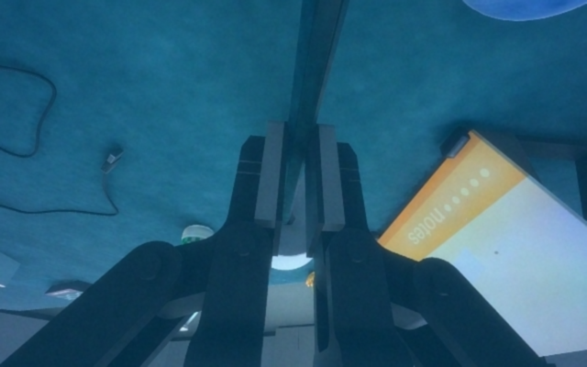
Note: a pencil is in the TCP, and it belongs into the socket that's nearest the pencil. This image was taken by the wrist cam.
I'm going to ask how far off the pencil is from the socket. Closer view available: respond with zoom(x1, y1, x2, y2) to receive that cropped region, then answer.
zoom(230, 150, 330, 250)
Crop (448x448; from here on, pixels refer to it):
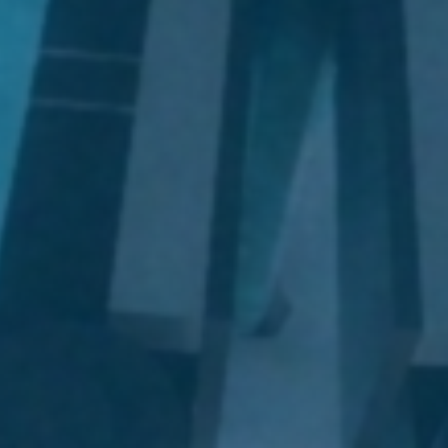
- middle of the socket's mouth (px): [255, 307]
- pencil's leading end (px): [238, 308]
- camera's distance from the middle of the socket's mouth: 19.1 cm
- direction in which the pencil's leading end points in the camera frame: [-0.08, 0.37, 0.92]
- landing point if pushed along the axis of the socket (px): [237, 315]
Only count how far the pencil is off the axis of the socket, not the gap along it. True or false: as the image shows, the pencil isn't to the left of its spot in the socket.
False
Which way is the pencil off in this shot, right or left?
It's off to the left.
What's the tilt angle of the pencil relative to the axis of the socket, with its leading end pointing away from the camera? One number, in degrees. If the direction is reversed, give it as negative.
13
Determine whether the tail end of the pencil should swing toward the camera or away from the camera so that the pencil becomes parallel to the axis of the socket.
away
